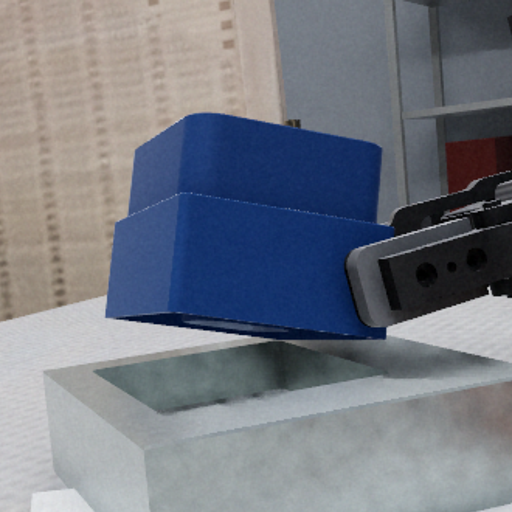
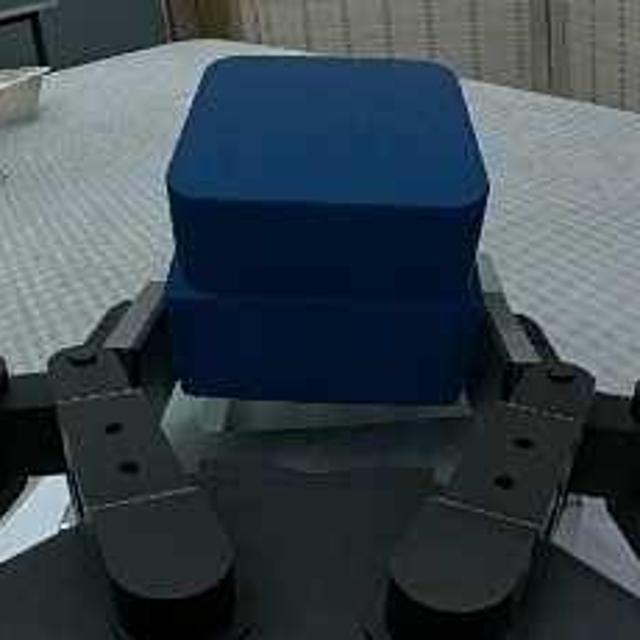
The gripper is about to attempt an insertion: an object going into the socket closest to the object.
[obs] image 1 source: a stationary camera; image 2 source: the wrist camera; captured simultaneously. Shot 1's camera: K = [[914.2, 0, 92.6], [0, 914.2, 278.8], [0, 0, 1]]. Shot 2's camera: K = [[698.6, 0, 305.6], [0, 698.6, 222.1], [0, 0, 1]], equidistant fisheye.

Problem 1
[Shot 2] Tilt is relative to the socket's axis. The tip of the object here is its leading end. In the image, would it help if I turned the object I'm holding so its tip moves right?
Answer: Yes

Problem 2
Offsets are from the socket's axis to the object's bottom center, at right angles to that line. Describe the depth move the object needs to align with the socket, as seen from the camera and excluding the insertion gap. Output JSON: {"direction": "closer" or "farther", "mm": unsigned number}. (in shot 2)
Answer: {"direction": "farther", "mm": 1}

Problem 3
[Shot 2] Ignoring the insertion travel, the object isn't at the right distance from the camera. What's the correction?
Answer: Move it farther from the camera.

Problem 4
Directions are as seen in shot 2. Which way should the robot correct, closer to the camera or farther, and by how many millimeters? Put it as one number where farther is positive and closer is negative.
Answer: +1 mm

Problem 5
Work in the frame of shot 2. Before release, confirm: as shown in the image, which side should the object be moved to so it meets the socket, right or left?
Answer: Right

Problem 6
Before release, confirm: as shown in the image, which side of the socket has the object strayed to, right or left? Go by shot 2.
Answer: Left

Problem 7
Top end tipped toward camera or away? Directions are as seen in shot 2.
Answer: toward

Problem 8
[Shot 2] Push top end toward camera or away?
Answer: away

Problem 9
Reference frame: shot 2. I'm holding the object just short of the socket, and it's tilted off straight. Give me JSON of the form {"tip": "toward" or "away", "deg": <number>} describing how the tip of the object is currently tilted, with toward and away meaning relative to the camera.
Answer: {"tip": "away", "deg": 15.7}
